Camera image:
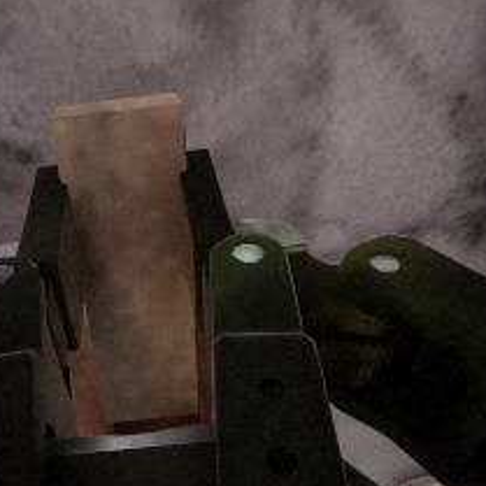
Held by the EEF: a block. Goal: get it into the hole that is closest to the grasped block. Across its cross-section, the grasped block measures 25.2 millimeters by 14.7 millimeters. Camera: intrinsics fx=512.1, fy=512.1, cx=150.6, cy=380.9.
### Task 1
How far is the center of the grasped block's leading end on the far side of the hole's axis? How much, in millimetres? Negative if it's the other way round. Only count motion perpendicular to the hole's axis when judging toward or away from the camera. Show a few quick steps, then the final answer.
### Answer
Leading end at (151, 402), hole at (154, 415)
Gap along the axis ≈ 8.4 mm
Pushed straight in, it lands at (153, 420)
Its miss has a component of 4.7 px towards the camera
Scale that way ≈ 2.7 px/mm
Offset = 4.7 / 2.7 = 1.7 mm
Answer: -1.7
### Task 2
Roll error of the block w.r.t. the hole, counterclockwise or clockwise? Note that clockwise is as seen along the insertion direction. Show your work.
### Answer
Across its leading end, its midline runs from (107, 406) to (196, 397)
Matched to the hole, that would run from (107, 405) to (196, 399)
So it's rolled about 4° counterclockwise
Answer: counterclockwise
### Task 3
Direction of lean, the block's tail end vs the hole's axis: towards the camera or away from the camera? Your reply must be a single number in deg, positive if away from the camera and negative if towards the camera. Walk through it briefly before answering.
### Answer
If it were straight, the block would be seen about 39° from end-on
It's seen about 51° from end-on
Its tail end leans 51 - 39 = 12° away from the camera, so its leading end points towards the camera
Answer: 12
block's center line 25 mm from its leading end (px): (142, 326)
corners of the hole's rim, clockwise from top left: (108, 394), (200, 389), (204, 437), (105, 442)
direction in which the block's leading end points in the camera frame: [0.09, 0.80, 0.59]
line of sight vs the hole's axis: 37°
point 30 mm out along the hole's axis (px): (145, 344)
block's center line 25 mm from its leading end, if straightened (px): (144, 339)
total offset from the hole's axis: 1.8 mm
